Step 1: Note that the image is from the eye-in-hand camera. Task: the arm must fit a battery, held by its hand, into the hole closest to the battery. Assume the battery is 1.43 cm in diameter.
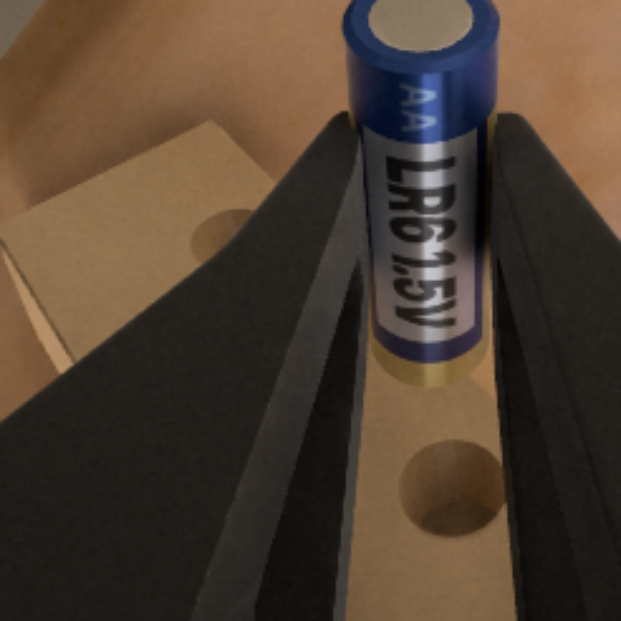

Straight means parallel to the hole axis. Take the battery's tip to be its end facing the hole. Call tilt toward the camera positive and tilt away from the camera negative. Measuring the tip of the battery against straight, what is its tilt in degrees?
-7°
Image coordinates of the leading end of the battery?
[429, 340]
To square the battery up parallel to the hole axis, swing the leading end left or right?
Right
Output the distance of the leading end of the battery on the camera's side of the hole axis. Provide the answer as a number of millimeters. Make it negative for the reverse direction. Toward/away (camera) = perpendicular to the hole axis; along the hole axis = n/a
2.9
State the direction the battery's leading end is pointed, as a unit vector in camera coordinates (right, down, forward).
[0.04, 0.76, 0.65]
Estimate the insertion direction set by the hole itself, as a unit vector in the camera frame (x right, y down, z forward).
[0.12, 0.82, 0.56]
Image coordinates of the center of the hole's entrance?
[452, 486]
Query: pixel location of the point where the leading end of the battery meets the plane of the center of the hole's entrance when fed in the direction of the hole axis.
[454, 505]
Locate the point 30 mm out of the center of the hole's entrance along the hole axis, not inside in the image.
[430, 340]
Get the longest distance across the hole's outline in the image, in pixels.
109
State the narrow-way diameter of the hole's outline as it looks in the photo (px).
97
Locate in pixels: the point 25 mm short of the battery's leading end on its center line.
[425, 201]
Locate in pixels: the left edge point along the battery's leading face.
[369, 346]
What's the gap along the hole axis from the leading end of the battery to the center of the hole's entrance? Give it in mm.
33.5 mm
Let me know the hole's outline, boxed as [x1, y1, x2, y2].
[398, 439, 507, 537]
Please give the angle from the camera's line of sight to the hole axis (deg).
34
